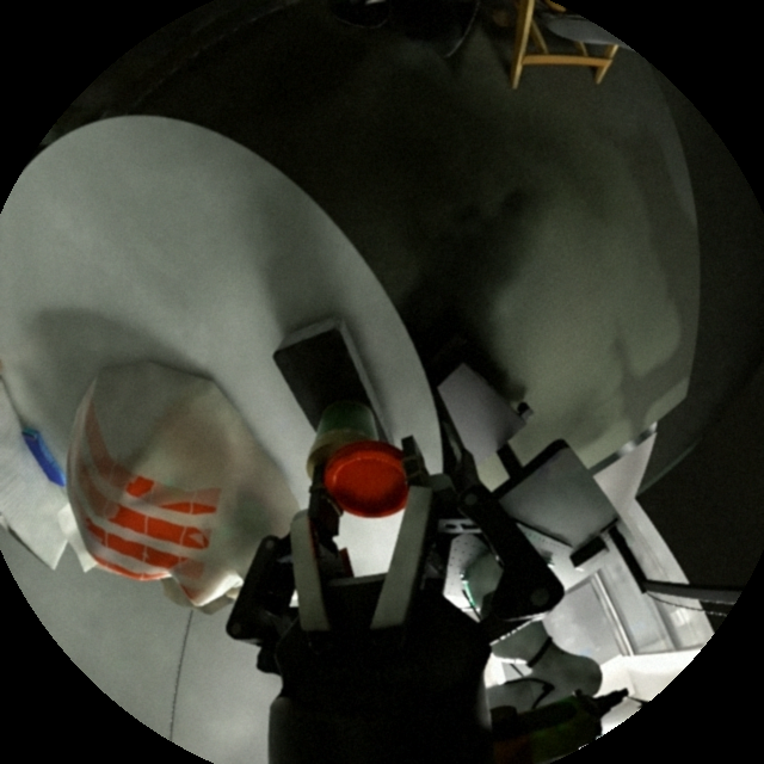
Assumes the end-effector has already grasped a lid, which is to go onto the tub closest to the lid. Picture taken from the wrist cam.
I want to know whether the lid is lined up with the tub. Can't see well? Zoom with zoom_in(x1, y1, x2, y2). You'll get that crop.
zoom_in(250, 370, 440, 560)
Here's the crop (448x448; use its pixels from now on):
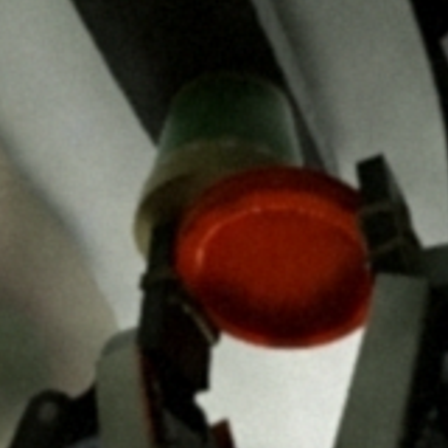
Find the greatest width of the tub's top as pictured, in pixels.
185 px
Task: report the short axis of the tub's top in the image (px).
127 px
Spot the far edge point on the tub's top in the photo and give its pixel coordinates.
(229, 297)
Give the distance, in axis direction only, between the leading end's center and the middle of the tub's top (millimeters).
10 mm
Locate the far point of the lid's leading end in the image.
(282, 334)
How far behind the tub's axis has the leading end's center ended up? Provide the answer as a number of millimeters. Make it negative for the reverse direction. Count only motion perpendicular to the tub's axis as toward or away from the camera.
-4
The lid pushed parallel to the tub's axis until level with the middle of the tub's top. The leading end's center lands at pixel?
(282, 228)
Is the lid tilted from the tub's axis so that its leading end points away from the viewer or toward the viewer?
away
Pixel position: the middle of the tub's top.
(225, 238)
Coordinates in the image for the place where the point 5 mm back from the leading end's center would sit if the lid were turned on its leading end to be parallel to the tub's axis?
(285, 274)
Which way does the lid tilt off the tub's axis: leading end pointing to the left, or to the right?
right
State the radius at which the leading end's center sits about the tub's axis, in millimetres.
15 mm
